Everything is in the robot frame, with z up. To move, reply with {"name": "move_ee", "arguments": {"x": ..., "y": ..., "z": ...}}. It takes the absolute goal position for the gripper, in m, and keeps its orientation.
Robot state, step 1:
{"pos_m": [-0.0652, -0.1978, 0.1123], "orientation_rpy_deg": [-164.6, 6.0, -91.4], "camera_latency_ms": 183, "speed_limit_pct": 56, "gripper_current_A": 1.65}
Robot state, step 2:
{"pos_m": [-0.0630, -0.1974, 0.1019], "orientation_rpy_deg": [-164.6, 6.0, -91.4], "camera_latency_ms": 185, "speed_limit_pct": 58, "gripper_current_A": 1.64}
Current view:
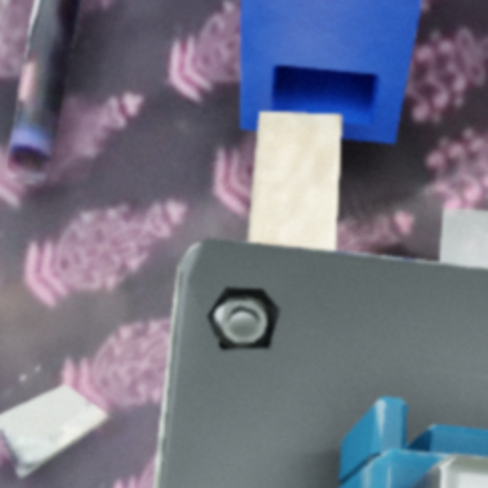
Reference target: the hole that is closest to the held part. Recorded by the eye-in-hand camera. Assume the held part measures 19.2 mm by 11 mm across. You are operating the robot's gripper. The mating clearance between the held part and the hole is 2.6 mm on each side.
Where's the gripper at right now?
[-0.0630, -0.1974, 0.1019]
